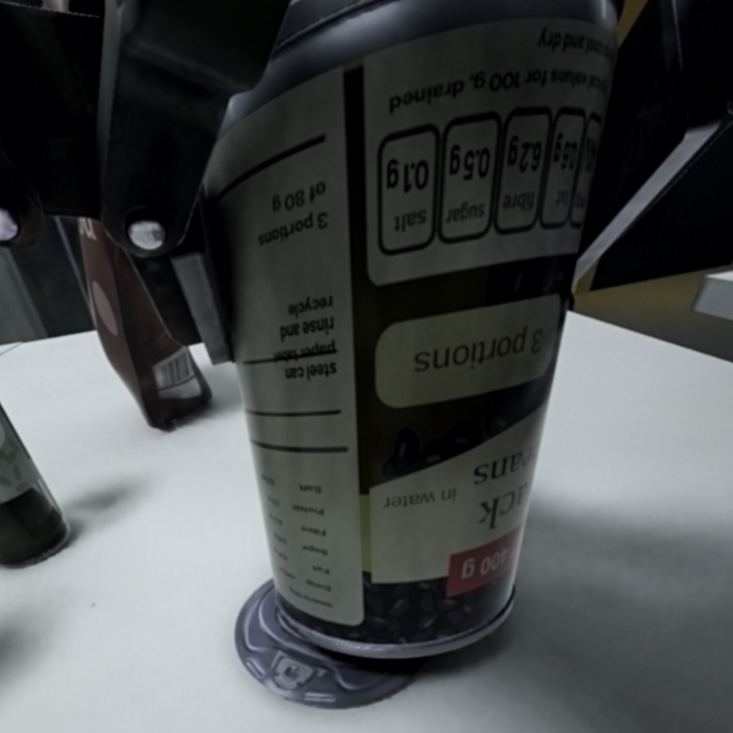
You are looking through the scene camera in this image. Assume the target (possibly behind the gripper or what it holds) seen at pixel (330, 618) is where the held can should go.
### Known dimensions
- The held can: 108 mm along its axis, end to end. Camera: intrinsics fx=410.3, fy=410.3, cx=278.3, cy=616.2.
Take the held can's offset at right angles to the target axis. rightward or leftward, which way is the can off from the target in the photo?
rightward
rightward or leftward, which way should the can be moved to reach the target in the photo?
leftward
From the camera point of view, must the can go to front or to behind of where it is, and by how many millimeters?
To front, 8 mm
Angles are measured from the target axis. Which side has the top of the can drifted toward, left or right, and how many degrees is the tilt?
Left, 2.2°
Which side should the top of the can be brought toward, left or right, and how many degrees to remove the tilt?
Right, 2.2°
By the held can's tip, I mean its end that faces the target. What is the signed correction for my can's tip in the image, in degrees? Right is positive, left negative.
-2.2°
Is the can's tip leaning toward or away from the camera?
It's leaning toward the camera.
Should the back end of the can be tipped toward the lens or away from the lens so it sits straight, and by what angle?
Toward the lens, 9.8°
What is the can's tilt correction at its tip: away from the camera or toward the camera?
The tip needs 9.8° away from the camera.
